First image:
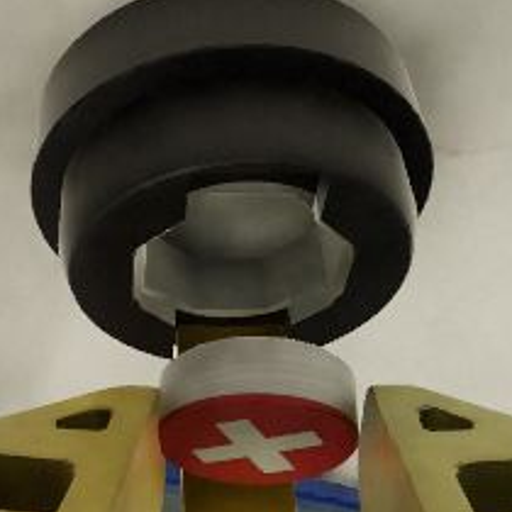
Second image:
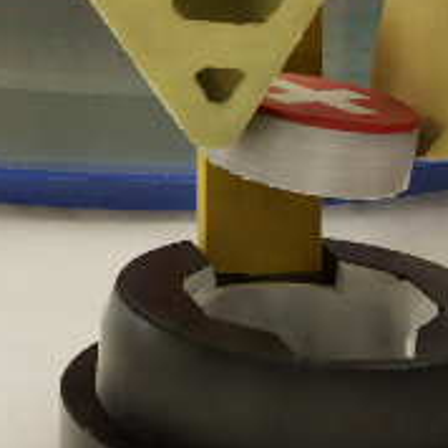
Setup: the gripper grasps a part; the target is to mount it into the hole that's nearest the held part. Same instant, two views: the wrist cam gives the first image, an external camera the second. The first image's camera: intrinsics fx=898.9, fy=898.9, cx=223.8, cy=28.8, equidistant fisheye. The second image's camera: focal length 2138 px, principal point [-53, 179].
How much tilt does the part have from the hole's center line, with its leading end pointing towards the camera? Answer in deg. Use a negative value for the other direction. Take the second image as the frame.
3

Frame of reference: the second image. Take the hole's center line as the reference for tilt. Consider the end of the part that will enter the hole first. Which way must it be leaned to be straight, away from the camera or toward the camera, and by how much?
Away from the camera, 3°

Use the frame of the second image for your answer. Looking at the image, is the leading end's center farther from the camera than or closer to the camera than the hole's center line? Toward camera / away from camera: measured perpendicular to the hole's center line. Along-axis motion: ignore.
Farther

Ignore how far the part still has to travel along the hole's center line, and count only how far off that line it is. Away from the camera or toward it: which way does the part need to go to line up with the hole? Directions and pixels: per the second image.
toward

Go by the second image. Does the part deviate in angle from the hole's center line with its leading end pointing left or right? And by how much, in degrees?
Left, 5°

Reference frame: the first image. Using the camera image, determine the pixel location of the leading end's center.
[257, 385]

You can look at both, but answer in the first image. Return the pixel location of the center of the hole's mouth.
[244, 269]

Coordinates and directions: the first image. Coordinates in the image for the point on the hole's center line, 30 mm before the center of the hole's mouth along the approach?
[270, 507]

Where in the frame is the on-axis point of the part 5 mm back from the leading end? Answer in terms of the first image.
[257, 423]

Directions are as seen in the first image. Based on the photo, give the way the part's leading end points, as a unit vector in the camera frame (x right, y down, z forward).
[0.03, -0.62, 0.78]

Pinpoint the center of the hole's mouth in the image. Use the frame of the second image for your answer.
[316, 300]

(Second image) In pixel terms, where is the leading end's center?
[303, 169]

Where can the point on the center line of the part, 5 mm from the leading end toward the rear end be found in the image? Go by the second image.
[312, 123]

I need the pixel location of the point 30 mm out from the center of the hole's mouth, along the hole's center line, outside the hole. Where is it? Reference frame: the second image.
[343, 21]

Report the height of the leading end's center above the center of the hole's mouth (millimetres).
12.9 mm

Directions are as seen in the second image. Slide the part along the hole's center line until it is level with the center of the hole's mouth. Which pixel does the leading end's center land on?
[292, 285]

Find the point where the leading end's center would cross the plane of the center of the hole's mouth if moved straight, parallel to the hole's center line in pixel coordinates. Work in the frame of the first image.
[247, 293]

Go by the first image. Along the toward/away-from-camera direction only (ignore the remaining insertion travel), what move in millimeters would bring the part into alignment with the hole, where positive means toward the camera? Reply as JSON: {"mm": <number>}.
{"mm": 4.9}

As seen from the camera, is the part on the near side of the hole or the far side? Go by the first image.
far
